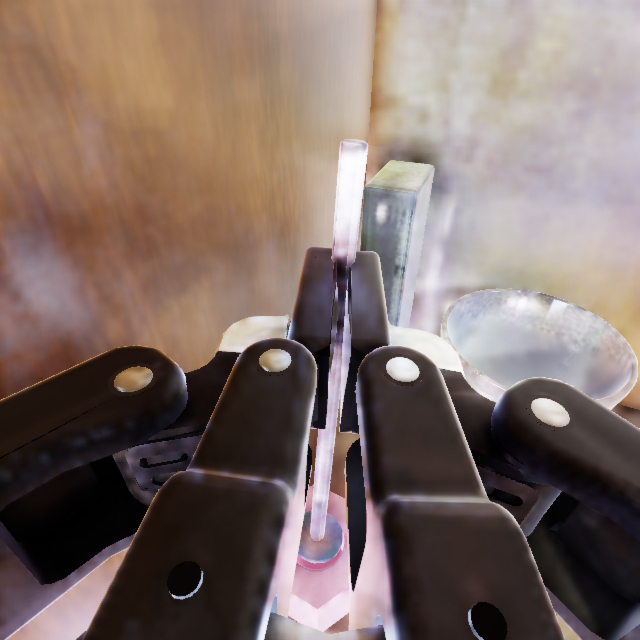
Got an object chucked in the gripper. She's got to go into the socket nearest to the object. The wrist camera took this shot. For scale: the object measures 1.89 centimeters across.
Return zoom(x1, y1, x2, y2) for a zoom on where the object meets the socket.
zoom(230, 430, 430, 630)
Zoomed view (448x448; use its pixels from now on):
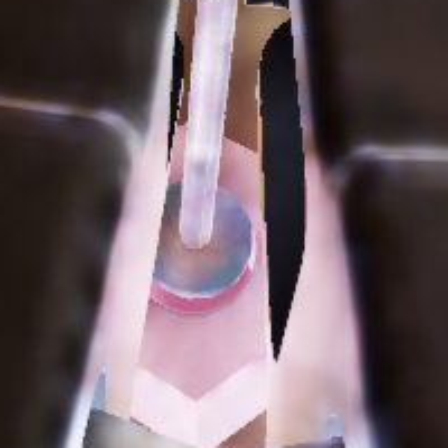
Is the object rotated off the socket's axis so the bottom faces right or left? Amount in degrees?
left, 4 degrees
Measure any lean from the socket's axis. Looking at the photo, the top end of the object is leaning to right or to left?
right
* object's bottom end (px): (194, 239)
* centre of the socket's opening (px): (193, 244)
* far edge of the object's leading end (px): (192, 184)
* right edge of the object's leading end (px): (251, 239)
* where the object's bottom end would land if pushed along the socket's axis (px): (194, 245)
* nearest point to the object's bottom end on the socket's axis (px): (193, 238)
